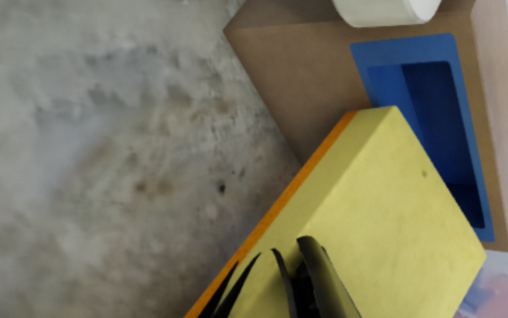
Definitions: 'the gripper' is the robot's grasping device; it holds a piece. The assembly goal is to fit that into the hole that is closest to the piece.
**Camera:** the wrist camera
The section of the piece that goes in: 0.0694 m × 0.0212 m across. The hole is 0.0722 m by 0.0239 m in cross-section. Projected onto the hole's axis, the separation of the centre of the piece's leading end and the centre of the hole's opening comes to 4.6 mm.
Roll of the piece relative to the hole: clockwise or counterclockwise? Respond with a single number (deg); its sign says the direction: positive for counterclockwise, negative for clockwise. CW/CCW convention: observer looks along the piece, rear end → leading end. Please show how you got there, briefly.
Across its leading end, its midline runs from [370, 104] to [465, 249]
Matched to the hole, that would run from [394, 106] to [445, 243]
So it's rolled about 14° counterclockwise
So: 14

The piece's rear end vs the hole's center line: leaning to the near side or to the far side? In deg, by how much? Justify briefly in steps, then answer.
If it were straight, the piece would be seen about 54° from end-on
It's seen about 62° from end-on
Its rear end leans 62 - 54 = 8° to the far side, so its leading end points to the near side
So: Far side, 8°

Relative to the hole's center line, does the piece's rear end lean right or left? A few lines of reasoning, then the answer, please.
Leading end at [423, 185]
30 mm back along its center line: [375, 259]
If it were straight, that would be at [393, 263]
The difference has a component of 19.2 px left
At about 3.38 px/mm, that's 19.2 / 3.38 = 5.7 mm
Its rear end leans asin(5.7 / 30) = 11° that way, so its leading end points right
So: Left

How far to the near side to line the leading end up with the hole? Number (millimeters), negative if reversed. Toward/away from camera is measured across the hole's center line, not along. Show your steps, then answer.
Leading end at [423, 185], hole at [433, 157]
Gap along the axis ≈ 4.6 mm
Pushed straight in, it lands at [427, 174]
Its miss has a component of 18.4 px to the far side
Scale that way ≈ 1.94 px/mm
Offset = 18.4 / 1.94 = 9.5 mm
So: 9.5

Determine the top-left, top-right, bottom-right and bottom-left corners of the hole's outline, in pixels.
[364, 64], [449, 61], [486, 229], [422, 221]

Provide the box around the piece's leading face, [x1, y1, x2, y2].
[346, 104, 490, 254]

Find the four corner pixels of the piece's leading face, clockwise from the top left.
[346, 105], [398, 104], [490, 254], [442, 244]

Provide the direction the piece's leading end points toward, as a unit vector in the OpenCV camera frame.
[0.54, -0.76, 0.36]
